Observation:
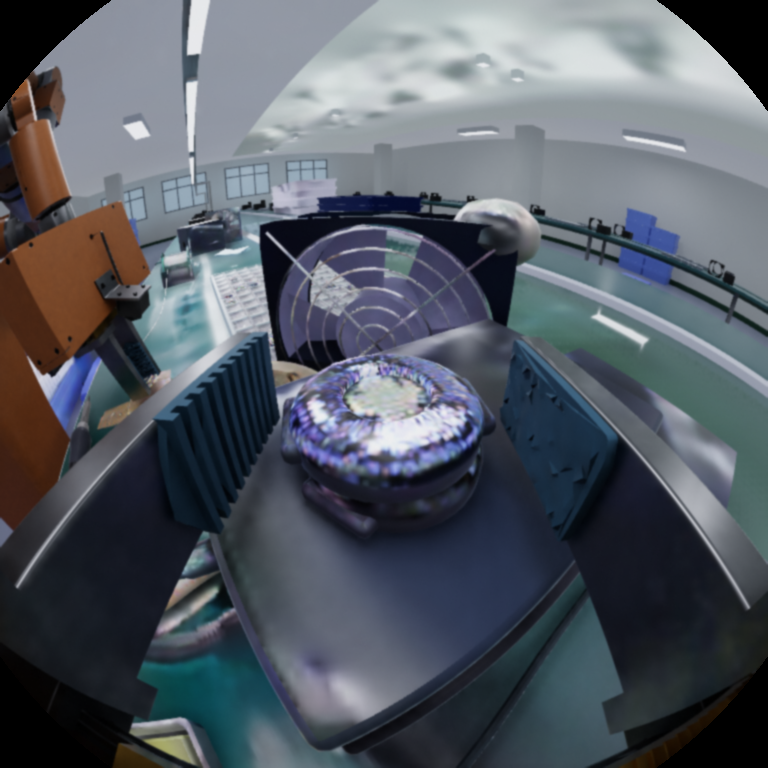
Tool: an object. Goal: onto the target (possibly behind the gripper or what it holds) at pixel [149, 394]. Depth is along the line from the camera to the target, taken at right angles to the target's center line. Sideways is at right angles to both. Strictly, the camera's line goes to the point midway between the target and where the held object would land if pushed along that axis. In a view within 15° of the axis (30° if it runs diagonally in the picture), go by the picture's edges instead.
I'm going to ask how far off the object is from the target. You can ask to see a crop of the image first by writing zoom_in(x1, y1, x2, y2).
zoom_in(100, 350, 200, 450)
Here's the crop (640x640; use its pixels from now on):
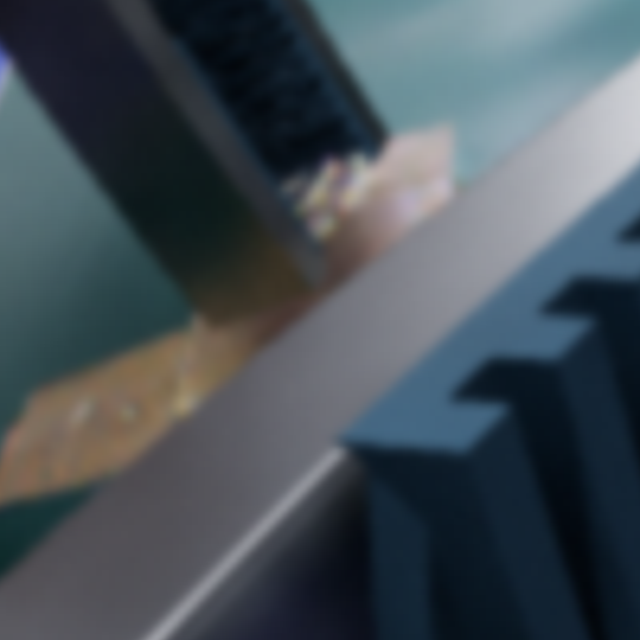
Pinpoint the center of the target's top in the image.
[317, 285]
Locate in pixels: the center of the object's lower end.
[296, 223]
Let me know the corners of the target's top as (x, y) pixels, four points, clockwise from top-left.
[203, 256], [456, 170], [450, 317], [170, 413]
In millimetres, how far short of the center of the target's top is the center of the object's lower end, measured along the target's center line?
10 mm
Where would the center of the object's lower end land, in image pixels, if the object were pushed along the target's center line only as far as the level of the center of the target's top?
[319, 277]
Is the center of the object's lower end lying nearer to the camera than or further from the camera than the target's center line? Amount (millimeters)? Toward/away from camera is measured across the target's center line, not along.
Hard to tell from this view: probably between 2 mm nearer and 8 mm further. A closer look or another angle would help.
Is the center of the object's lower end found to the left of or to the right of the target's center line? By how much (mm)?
right, 1 mm
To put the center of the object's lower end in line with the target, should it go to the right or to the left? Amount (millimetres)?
left, 1 mm
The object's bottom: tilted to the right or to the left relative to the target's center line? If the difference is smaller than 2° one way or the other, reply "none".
right
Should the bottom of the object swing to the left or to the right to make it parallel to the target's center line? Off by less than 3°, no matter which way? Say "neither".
left
